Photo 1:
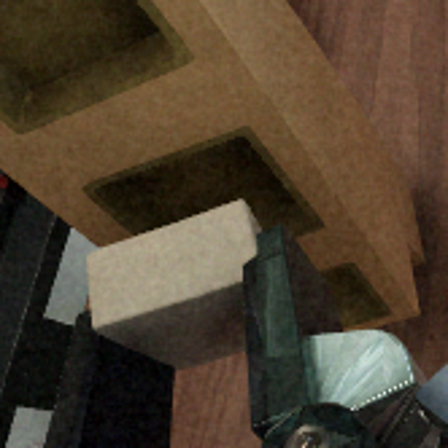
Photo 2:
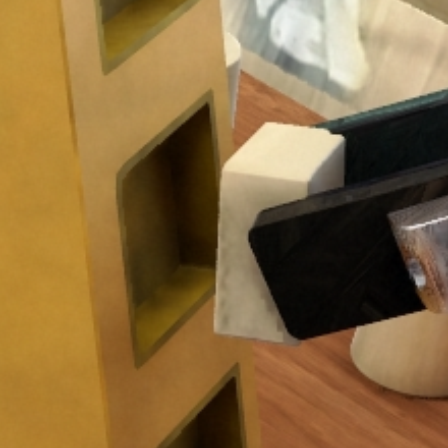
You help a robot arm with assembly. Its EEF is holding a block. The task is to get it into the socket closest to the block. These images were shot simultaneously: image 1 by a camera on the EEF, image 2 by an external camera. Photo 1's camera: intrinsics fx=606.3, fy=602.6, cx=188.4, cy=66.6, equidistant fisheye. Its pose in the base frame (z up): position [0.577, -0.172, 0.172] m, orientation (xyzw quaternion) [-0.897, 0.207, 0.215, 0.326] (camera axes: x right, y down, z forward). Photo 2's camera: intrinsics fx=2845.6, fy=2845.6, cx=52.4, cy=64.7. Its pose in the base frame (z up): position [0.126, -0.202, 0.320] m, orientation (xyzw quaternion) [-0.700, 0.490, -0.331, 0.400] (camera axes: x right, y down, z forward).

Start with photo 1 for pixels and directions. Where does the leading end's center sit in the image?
[190, 263]
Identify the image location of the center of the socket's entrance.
[206, 210]
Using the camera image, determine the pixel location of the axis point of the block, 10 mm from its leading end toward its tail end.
[199, 310]
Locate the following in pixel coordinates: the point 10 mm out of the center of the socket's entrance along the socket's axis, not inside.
[205, 252]
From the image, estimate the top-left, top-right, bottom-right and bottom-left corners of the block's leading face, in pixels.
[79, 252], [243, 195], [285, 269], [149, 313]
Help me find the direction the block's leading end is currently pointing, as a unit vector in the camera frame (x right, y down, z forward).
[-0.16, -0.64, 0.75]
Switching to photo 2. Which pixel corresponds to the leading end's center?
[239, 226]
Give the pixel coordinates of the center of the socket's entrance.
[174, 227]
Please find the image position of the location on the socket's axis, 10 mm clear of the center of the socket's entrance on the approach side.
[227, 234]
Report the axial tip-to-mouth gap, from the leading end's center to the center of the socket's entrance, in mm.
13 mm
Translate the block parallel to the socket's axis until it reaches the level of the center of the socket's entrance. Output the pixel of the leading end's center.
[169, 217]
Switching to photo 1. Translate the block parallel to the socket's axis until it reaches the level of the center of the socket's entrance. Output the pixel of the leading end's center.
[193, 205]
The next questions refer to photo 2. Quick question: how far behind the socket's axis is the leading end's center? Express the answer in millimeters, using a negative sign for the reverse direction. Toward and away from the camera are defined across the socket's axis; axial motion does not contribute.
-3
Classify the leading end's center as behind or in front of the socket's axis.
in front
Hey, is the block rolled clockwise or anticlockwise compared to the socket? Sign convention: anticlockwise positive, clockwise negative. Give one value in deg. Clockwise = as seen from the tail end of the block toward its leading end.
-10
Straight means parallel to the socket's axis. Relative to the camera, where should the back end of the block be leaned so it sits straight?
Toward the camera
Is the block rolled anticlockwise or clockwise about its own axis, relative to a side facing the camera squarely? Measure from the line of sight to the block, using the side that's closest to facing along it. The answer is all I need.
anticlockwise
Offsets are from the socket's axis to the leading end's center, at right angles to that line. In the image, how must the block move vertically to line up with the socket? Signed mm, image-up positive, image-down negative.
-2 mm
